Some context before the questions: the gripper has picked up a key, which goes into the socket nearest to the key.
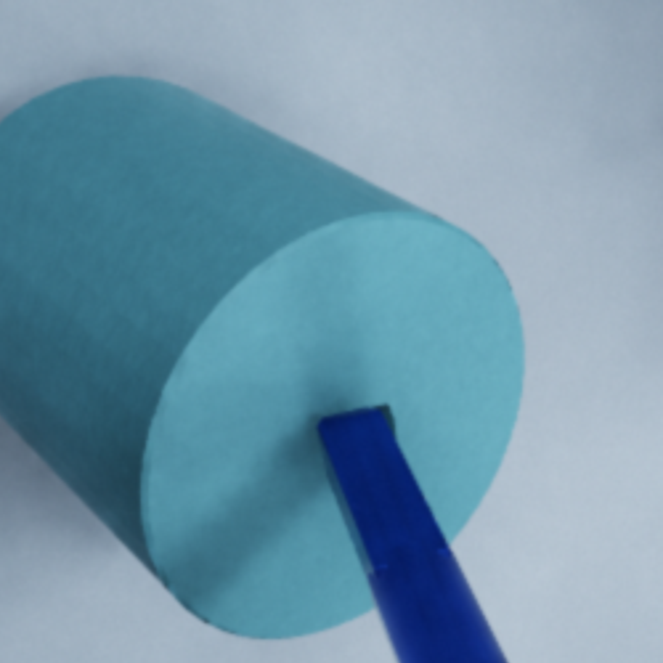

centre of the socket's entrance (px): [362, 449]
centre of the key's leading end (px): [348, 432]
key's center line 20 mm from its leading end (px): [391, 528]
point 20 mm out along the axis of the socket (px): [464, 526]
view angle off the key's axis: 34°
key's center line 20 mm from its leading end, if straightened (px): [455, 511]
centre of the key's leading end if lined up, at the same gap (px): [373, 458]
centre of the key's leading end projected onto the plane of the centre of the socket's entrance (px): [336, 423]
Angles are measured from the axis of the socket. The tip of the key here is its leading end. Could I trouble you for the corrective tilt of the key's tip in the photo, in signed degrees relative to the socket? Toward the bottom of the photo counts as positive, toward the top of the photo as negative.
+17°
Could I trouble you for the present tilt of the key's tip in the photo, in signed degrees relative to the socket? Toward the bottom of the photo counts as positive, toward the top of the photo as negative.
-17°
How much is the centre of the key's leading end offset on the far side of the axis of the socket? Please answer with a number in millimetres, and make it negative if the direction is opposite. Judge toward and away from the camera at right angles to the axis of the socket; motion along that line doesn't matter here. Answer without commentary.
-6.6
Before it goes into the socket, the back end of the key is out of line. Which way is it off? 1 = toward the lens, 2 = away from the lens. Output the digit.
1
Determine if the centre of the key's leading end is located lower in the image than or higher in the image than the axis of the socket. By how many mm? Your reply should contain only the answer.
higher, 0.8 mm
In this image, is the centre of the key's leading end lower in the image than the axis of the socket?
no
